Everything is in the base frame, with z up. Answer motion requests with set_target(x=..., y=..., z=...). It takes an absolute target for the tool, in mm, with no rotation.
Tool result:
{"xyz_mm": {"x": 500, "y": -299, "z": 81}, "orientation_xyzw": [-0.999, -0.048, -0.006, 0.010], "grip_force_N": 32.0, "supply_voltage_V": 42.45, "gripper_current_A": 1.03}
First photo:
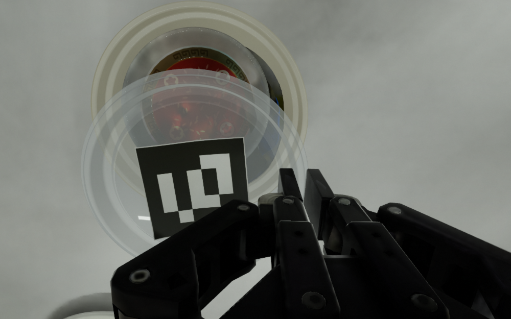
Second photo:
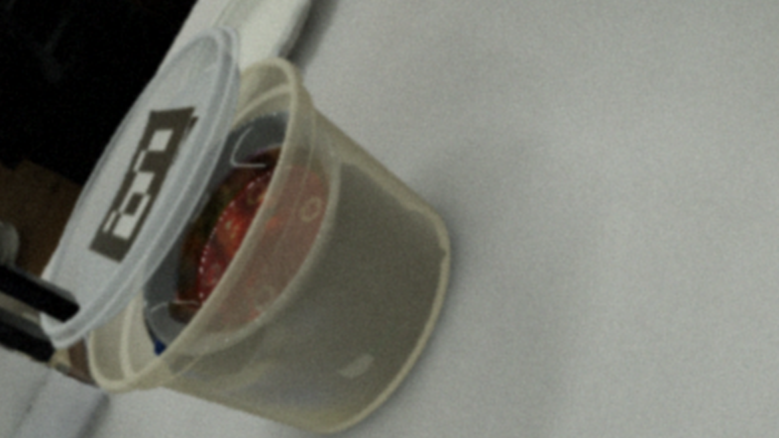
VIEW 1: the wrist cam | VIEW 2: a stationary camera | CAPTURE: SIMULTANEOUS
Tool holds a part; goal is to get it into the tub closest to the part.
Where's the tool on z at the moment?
81
